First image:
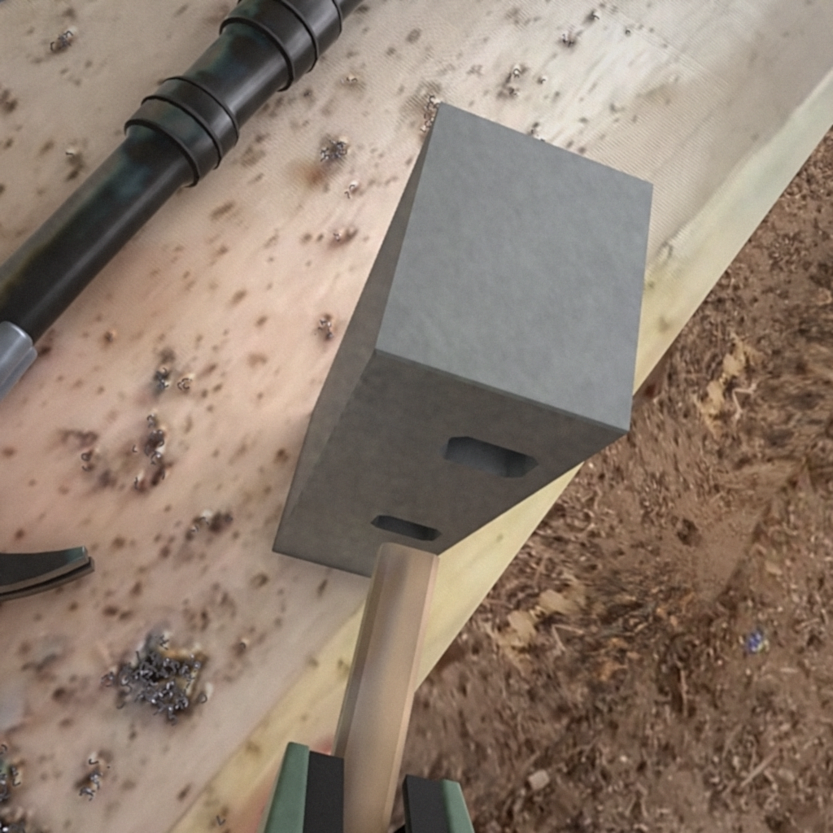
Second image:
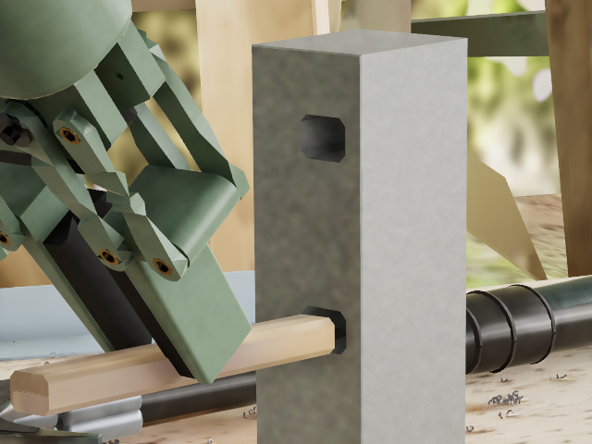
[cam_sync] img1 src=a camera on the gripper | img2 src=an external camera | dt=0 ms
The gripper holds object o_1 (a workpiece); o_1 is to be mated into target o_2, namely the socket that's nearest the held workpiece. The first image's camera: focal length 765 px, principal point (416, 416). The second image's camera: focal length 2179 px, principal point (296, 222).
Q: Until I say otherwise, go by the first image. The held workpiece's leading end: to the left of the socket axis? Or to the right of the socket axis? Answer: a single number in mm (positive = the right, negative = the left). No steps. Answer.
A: 2
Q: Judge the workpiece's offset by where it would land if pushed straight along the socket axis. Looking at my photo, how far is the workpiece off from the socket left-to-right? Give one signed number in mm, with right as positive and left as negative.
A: +2 mm
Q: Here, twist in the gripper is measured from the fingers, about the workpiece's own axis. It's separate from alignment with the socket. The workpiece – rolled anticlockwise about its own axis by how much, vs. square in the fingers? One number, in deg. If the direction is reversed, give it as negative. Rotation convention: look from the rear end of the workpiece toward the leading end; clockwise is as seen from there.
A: 3
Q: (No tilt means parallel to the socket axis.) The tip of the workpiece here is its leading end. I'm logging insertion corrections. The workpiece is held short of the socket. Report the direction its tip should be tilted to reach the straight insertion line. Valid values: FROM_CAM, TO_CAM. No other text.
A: TO_CAM
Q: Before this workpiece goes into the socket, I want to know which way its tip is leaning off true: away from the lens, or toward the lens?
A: Away from the lens
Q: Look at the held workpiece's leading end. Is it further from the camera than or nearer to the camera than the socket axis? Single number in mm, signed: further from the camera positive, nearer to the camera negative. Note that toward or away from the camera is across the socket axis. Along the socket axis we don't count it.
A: 0
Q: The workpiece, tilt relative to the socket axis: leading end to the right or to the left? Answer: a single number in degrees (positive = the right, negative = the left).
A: 0
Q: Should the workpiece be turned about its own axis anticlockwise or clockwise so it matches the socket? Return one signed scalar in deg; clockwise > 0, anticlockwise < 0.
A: 3
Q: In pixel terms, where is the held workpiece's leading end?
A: (408, 554)
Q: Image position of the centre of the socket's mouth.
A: (405, 528)
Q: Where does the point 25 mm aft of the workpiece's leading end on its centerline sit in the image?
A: (387, 653)
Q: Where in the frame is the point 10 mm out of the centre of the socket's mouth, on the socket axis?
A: (397, 565)
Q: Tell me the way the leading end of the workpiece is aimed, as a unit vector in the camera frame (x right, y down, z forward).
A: [0.20, -0.86, 0.47]
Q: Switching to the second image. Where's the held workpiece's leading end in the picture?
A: (315, 333)
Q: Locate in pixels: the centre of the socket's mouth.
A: (324, 329)
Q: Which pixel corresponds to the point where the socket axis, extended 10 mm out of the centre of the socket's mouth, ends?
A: (302, 336)
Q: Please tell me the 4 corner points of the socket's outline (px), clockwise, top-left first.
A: (302, 304), (346, 312), (346, 356), (302, 346)
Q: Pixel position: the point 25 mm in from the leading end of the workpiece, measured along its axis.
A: (260, 345)
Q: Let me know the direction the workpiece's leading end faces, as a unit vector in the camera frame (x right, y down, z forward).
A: [0.66, -0.10, 0.75]
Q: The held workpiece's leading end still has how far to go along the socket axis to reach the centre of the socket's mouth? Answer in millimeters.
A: 6 mm
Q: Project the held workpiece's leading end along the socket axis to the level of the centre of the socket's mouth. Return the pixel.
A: (329, 329)
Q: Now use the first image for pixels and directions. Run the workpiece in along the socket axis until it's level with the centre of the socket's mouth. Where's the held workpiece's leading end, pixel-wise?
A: (413, 530)
